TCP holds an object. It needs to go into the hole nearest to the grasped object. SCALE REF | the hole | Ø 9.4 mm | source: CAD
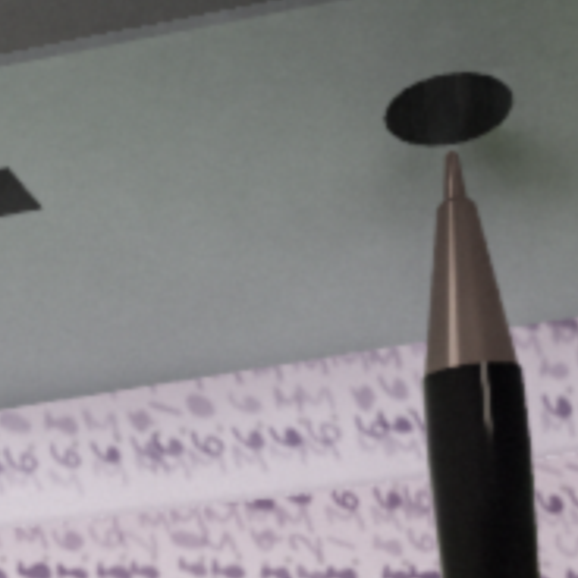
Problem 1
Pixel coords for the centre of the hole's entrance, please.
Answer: (448, 111)
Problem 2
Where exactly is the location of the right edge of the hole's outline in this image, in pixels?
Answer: (513, 99)
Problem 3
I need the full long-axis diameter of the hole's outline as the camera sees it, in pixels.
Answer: 131
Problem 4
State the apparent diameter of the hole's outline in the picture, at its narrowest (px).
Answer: 71
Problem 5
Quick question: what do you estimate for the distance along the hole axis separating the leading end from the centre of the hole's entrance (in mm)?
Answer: 2
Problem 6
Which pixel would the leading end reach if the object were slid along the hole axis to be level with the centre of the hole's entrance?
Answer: (448, 128)
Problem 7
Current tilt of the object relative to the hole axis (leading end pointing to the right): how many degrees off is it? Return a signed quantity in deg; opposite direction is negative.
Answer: 1
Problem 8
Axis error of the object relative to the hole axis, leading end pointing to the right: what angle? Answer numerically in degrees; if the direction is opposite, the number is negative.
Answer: 1
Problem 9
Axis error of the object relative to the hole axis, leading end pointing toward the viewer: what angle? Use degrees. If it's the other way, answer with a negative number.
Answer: 8
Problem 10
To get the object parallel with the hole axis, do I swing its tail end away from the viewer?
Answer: No
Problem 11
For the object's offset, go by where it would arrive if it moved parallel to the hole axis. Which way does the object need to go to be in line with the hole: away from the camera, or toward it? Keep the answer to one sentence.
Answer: It needs to go toward the camera.
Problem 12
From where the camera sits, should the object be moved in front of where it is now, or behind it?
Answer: in front
